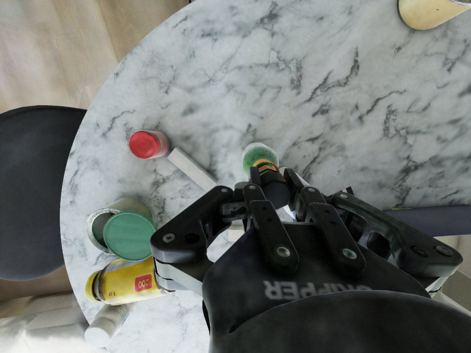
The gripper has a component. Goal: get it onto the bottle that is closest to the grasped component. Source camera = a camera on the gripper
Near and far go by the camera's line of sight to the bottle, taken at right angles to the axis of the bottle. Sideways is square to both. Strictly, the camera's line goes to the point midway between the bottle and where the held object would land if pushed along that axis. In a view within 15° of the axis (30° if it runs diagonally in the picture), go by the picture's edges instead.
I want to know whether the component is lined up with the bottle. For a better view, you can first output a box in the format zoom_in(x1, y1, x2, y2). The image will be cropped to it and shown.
zoom_in(210, 140, 310, 240)
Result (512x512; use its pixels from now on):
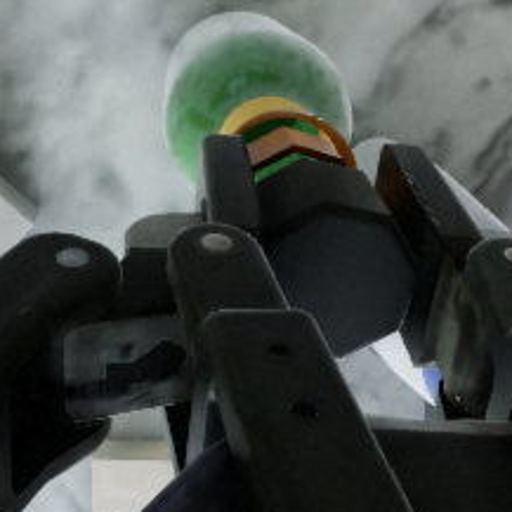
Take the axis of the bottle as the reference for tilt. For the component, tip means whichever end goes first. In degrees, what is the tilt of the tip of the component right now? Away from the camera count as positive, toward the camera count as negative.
-9°
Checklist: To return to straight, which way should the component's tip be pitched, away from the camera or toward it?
The tip should be pitched 9° away from the camera.
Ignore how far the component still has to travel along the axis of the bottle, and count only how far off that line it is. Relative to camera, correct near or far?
Near
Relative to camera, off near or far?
Far
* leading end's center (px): (307, 228)
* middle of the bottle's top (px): (298, 207)
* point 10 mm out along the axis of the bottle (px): (306, 223)
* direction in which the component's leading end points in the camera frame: [-0.01, -0.37, 0.93]
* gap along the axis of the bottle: 2.4 mm
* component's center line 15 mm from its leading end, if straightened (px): (320, 254)
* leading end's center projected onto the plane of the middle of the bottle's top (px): (305, 224)
